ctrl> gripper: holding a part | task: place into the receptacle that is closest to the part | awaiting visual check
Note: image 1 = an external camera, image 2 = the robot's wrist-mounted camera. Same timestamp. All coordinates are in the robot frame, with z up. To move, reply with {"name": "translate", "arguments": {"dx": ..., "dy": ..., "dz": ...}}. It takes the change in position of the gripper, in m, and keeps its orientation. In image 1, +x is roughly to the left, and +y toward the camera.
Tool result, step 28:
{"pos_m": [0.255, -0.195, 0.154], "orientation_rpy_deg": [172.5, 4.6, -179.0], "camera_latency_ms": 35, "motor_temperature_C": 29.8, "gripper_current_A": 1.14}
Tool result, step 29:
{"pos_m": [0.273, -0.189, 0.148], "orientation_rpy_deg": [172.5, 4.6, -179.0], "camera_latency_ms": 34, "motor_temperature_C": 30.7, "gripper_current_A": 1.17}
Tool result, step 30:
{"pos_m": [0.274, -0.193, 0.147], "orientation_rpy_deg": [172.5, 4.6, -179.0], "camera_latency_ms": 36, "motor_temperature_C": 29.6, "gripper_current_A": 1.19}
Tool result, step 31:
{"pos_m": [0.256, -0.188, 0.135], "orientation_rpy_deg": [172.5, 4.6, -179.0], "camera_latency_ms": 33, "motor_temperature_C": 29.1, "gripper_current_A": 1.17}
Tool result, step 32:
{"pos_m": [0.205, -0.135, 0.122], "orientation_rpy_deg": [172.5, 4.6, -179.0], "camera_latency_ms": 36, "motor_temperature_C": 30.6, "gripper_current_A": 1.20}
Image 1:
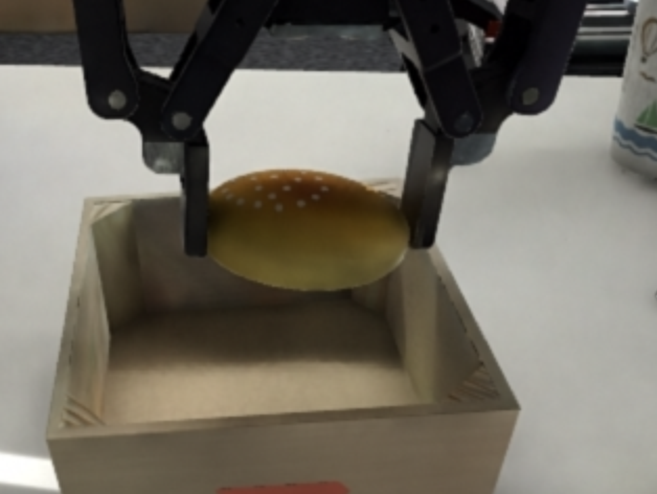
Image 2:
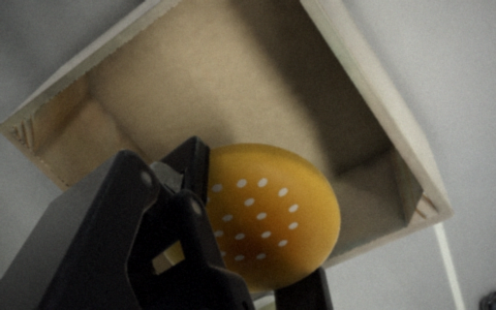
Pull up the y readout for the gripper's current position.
-0.135 m

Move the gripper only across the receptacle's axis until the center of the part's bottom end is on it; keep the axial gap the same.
{"name": "translate", "arguments": {"dx": 0.015, "dy": 0.004, "dz": 0.000}}

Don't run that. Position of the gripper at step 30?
[0.274, -0.193, 0.147]
